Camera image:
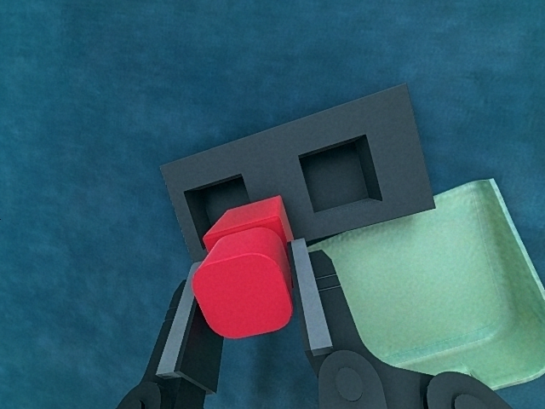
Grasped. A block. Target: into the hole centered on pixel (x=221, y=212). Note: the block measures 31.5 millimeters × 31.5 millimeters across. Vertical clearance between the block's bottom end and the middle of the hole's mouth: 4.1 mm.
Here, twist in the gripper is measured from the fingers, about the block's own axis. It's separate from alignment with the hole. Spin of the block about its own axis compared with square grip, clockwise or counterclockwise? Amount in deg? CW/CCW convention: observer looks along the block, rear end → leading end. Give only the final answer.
1° counterclockwise
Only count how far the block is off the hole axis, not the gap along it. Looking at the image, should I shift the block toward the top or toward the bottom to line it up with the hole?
Shift it toward the top of the image.
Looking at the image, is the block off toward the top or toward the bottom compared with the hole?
It's off toward the bottom of the image.
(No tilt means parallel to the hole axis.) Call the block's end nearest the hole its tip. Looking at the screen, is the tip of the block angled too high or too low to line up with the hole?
Too high
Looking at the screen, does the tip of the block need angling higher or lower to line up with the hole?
Lower
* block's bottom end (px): [261, 228]
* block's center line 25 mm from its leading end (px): [256, 248]
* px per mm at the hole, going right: 1.6
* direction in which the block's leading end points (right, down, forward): [0.05, -0.26, 0.97]
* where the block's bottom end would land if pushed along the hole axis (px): [262, 226]
